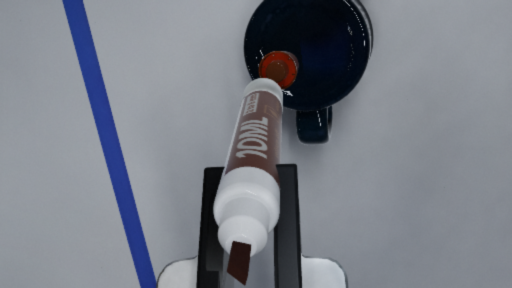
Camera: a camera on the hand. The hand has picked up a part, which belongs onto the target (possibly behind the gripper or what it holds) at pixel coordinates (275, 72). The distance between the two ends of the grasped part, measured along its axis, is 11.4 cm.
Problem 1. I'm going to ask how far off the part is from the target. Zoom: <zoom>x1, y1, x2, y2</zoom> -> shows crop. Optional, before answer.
<zoom>210, 60, 310, 160</zoom>
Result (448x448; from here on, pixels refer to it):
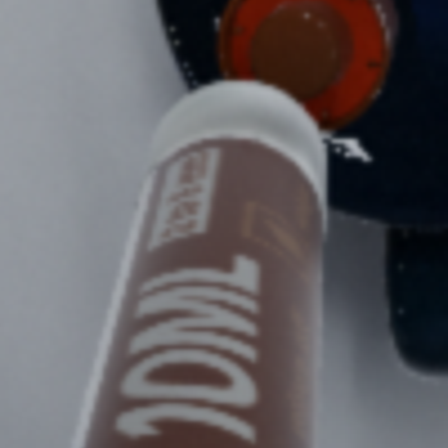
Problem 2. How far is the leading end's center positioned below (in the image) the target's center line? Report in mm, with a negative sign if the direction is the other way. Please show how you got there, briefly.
Leading end at (238, 165), target at (293, 55)
Gap along the axis ≈ 15.4 mm
Pushed straight on, it lands at (267, 138)
Its miss has a component of 83.6 px down in the image
Scale that way ≈ 9.35 px/mm
Offset = 83.6 / 9.35 = 8.9 mm
Final answer: +8.9
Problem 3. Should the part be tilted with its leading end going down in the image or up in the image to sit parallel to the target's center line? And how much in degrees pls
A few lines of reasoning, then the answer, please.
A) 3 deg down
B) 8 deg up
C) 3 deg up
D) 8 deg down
Leading end at (238, 165)
50 mm back along its center line: (206, 381)
If it were straight, that would be at (102, 287)
The difference has a component of 91.2 px down in the image
At about 12.6 px/mm, that's 91.2 / 12.6 = 7.2 mm
Its tail end leans asin(7.2 / 50) = 8° that way, so its leading end points up in the image
Final answer: D
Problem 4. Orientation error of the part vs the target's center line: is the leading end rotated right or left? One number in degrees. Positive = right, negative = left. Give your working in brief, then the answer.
Leading end at (238, 165)
50 mm back along its center line: (206, 381)
If it were straight, that would be at (102, 287)
The difference has a component of 99.7 px right
At about 12.72 px/mm, that's 99.7 / 12.72 = 7.8 mm
Its tail end leans asin(7.8 / 50) = 9° that way, so its leading end points left
Final answer: -9
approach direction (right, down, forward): [0.22, -0.29, 0.93]
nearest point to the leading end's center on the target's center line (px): (265, 76)
